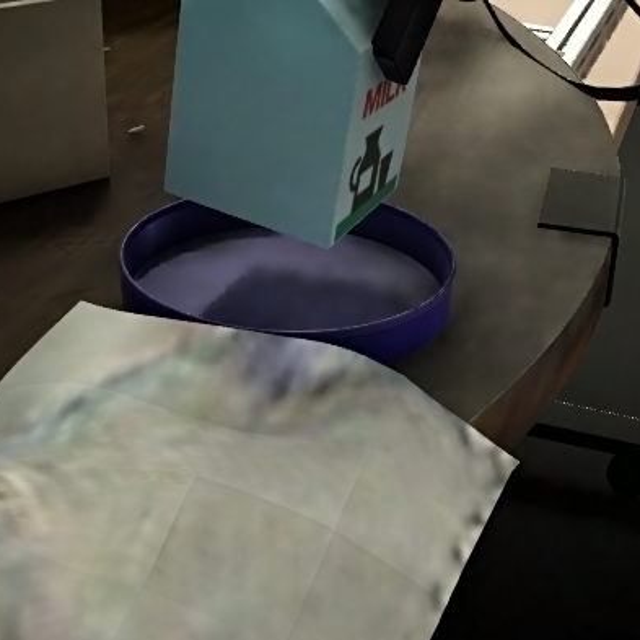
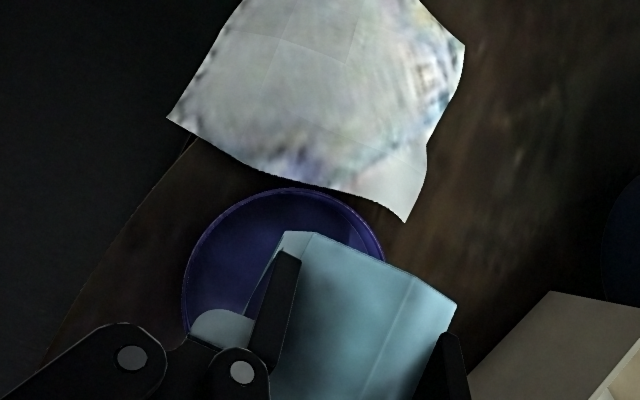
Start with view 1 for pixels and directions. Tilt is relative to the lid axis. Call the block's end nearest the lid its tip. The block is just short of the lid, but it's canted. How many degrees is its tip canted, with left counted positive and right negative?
+8°

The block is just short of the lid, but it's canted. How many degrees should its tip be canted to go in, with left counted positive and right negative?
-8°

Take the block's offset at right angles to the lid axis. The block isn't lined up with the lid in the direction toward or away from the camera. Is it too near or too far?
Too far

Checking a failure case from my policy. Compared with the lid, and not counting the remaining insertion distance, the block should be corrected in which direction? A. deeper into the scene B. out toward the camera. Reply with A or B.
B

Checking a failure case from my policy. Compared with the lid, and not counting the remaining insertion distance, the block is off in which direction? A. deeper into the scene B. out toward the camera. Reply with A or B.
A

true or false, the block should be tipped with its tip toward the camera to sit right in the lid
true

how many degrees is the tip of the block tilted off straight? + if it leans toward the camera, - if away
-2°

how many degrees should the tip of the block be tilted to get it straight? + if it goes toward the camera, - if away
+2°

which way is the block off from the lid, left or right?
left

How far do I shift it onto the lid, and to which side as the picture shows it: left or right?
1.8 mm to the right

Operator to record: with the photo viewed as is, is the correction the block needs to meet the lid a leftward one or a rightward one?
Rightward
